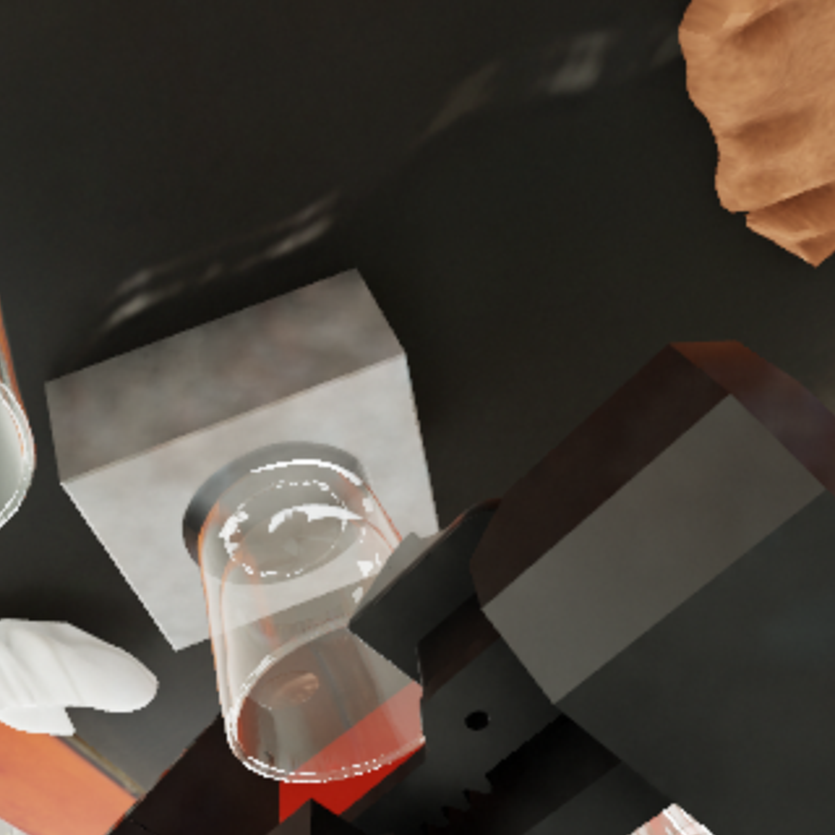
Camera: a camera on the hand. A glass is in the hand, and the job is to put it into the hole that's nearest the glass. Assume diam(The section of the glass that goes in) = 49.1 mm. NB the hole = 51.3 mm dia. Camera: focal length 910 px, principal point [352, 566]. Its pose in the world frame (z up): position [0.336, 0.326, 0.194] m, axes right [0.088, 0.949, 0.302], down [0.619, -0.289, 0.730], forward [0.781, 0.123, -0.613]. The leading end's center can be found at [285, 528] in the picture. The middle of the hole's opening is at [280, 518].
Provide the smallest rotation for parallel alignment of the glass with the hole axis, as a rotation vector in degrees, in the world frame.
[1, 5, 0]

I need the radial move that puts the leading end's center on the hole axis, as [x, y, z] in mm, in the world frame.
[0.4, -0.5, 0.0]

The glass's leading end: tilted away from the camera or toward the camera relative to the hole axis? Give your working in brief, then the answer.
Leading end at [285, 528]
50 mm back along its center line: [344, 676]
If it were straight, that would be at [343, 687]
The difference has a component of 9.7 px toward the camera
At about 2.38 px/mm, that's 9.7 / 2.38 = 4.1 mm
Its back end leans asin(4.1 / 50) = 5° that way, so its leading end points away from the camera
Final answer: Away

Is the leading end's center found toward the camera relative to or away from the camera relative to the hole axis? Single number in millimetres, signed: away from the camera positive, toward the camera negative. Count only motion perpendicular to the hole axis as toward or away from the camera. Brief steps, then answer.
Leading end at [285, 528], hole at [280, 518]
Gap along the axis ≈ 4.2 mm
Pushed straight in, it lands at [281, 516]
Its miss has a component of 1.0 px toward the camera
Scale that way ≈ 2.62 px/mm
Offset = 1.0 / 2.62 = 0.4 mm
Final answer: -0.4

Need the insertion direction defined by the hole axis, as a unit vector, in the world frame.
[0.00, 0.00, -1.00]
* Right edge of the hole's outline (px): [374, 484]
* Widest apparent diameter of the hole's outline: 198 px
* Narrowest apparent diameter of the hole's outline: 134 px
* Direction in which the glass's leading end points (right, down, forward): [-0.31, -0.67, 0.67]
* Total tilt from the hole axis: 5°
